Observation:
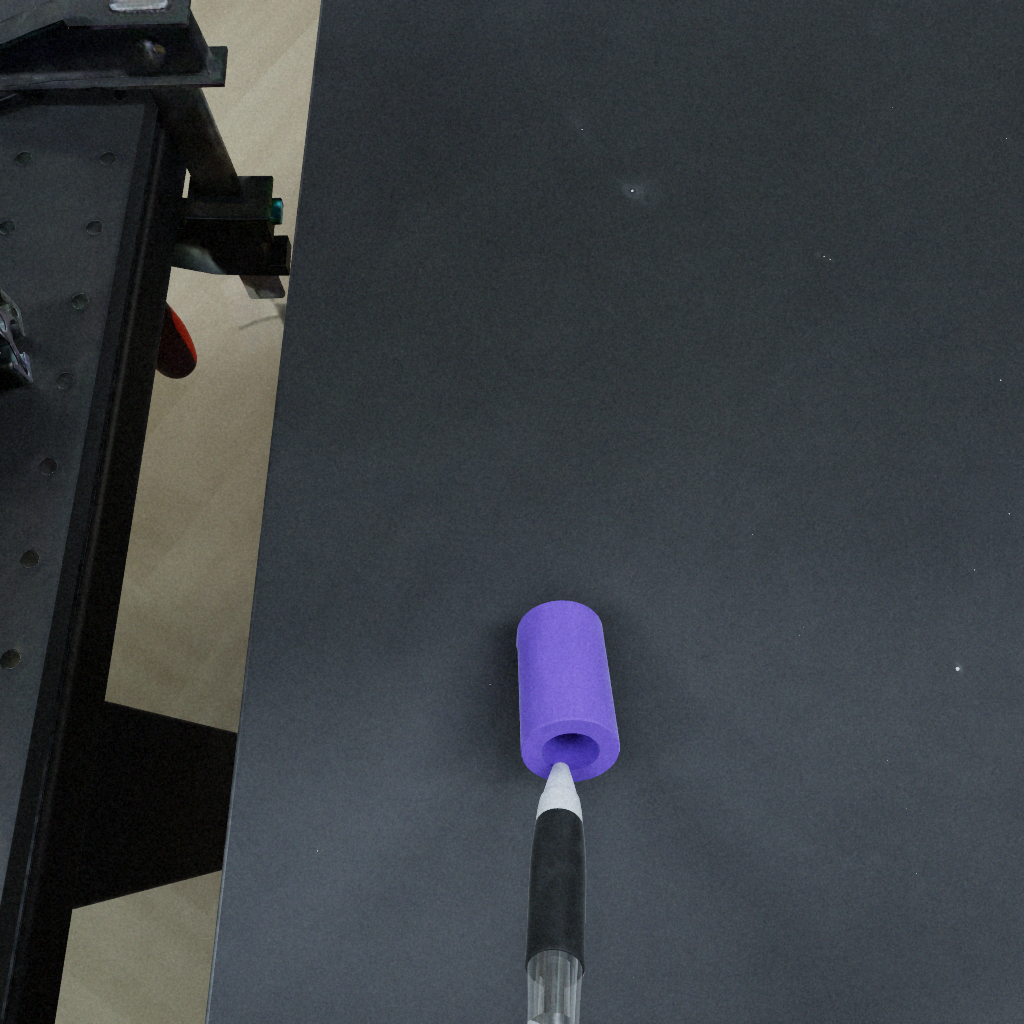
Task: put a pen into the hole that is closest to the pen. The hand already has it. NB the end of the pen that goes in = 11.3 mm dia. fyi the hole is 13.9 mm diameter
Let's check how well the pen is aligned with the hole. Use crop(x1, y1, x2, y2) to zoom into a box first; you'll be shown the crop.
crop(410, 650, 670, 910)
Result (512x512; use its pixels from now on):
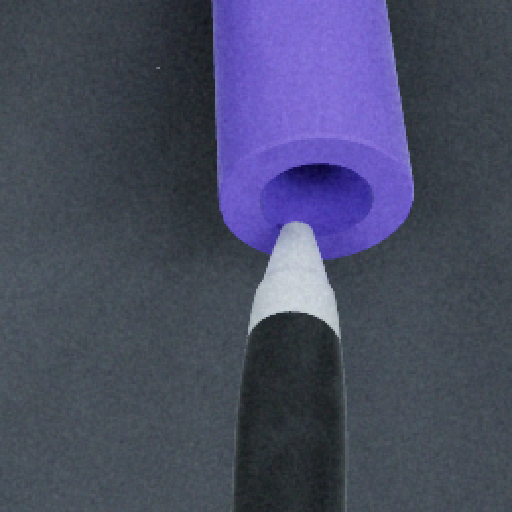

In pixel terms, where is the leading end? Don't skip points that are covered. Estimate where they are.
[296, 232]

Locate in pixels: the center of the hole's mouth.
[316, 201]

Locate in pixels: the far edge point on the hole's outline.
[319, 236]

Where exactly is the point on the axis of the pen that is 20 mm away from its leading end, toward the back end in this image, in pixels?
[293, 356]

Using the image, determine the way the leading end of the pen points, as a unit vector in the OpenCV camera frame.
[0.07, -0.41, 0.91]

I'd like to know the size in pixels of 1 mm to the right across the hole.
8.3

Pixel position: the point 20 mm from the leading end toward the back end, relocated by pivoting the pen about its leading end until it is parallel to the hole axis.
[308, 382]

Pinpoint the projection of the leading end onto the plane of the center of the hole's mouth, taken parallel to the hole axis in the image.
[296, 223]

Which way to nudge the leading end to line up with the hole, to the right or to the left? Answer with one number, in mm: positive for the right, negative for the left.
+2.6

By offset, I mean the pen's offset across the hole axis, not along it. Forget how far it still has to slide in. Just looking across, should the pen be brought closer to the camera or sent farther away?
closer

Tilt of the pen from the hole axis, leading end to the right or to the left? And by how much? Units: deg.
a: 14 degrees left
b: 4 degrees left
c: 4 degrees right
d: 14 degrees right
c

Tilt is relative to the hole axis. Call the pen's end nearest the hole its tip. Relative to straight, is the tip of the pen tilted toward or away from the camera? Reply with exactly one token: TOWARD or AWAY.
AWAY

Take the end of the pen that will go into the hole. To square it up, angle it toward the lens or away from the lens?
Toward the lens

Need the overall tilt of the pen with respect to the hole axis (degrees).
13
